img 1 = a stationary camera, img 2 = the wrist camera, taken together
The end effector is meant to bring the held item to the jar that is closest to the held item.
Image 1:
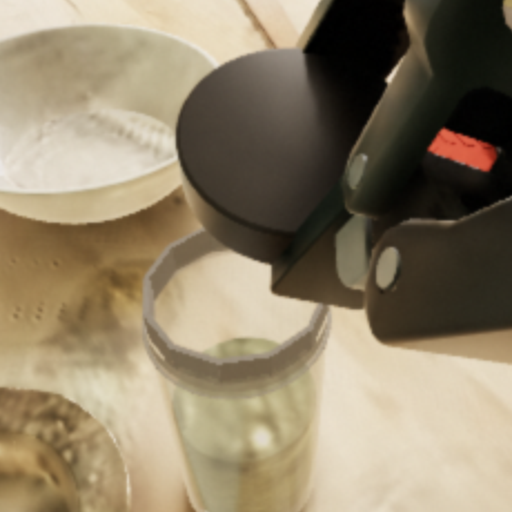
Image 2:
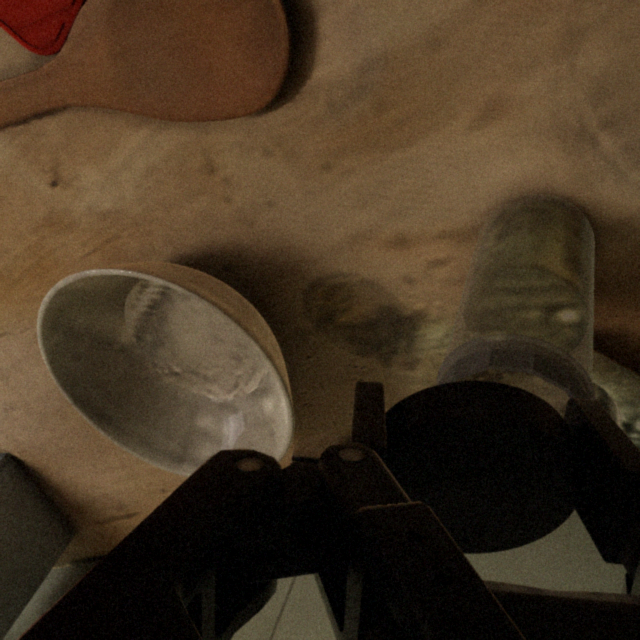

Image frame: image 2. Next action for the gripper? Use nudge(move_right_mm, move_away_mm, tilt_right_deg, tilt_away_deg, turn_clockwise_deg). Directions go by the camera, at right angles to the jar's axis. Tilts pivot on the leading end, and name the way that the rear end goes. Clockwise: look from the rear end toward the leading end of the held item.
nudge(9.4, 15.1, -13, 1, 0)
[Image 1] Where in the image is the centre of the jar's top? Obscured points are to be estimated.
(236, 284)
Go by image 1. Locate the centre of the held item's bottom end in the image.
(298, 168)
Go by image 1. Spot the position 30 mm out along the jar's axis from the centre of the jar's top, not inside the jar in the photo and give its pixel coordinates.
(228, 191)
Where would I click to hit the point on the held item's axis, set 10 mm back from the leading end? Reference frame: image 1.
(301, 139)
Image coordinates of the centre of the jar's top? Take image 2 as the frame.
(508, 422)
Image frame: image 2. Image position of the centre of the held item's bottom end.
(467, 453)
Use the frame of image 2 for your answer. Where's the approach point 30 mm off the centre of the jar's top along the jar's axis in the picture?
(497, 504)
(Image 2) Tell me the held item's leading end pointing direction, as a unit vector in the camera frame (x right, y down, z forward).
[0.09, -0.60, 0.79]
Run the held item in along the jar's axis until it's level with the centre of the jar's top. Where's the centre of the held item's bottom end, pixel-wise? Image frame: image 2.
(481, 380)
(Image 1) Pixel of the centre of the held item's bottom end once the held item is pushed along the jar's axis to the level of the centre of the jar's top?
(296, 253)
